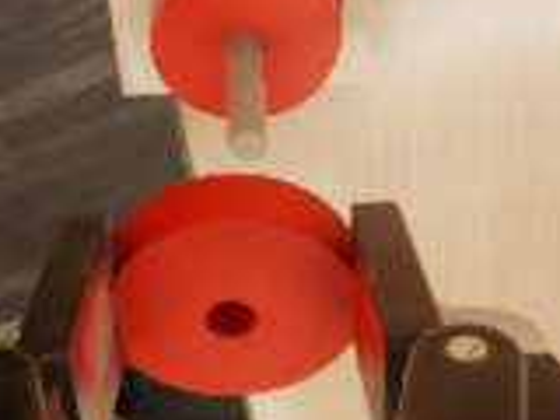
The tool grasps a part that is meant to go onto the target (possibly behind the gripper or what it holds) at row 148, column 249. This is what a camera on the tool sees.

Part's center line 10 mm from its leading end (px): (234, 316)
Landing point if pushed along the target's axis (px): (227, 141)
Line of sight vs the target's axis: 39 degrees
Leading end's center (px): (233, 266)
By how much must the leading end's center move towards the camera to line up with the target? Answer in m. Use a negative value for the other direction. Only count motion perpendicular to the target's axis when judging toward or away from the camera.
-0.0016
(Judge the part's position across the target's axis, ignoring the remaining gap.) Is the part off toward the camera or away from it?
toward
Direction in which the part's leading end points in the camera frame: [-0.05, -0.69, 0.72]
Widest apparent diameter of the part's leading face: 248 px
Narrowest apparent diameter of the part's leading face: 175 px
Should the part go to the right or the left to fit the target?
It should go to the right.
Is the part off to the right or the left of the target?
It's off to the left.
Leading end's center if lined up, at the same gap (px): (257, 272)
